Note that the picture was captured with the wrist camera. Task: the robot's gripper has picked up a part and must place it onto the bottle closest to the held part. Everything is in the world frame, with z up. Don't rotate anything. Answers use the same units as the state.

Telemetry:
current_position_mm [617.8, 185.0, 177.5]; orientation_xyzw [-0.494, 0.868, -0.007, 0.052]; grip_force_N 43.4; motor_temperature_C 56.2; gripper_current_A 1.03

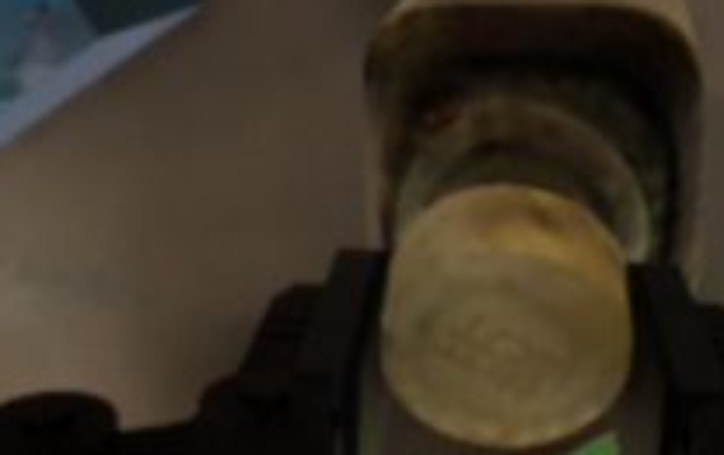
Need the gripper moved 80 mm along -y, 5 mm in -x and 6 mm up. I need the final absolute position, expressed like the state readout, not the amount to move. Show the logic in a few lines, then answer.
Now at [617.8, 185.0, 177.5]
Move by [-5.0, -80.0, 6.0]
x: 617.8 - 5.0 = 612.8
y: 185.0 - 80.0 = 105.0
z: 177.5 + 6.0 = 183.5
Answer: [612.8, 105.0, 183.5]
